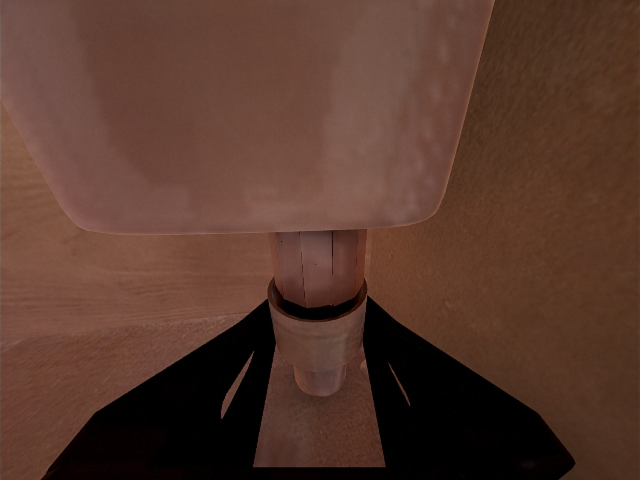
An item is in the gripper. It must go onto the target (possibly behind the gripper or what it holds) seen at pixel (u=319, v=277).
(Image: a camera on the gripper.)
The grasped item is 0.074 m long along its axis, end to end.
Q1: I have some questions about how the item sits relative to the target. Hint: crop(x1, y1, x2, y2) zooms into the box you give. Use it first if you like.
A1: crop(220, 250, 420, 450)
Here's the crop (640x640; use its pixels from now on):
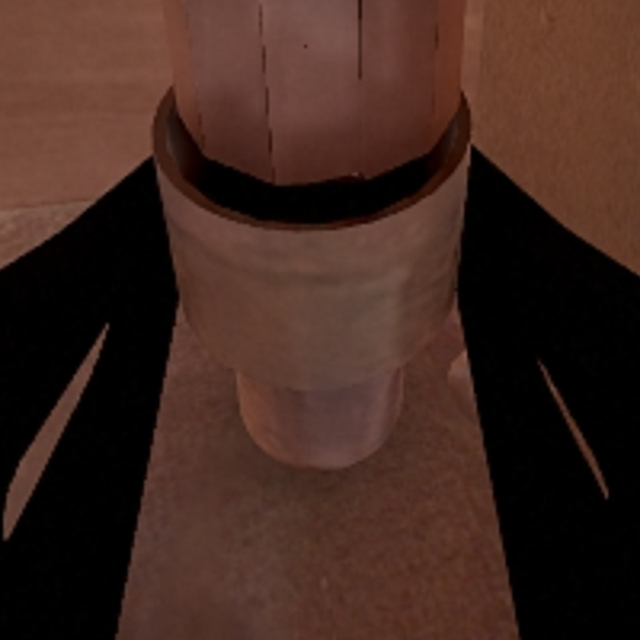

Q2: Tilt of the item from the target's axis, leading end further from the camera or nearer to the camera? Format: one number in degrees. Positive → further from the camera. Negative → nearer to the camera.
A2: -2

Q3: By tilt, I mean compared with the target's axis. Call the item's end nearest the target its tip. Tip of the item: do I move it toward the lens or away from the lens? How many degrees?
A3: Away from the lens, 2°

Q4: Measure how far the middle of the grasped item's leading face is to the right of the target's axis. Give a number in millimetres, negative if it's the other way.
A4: -1

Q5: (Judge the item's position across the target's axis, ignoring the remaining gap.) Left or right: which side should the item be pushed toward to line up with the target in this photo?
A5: right
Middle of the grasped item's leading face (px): [311, 108]
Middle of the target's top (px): [317, 89]
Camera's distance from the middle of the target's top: 9.7 cm
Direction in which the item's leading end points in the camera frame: [-0.02, -0.89, -0.46]
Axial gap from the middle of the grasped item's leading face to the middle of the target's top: 2 mm
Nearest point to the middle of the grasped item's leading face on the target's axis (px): [318, 100]
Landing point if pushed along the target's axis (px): [311, 96]
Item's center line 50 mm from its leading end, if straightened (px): [322, 339]
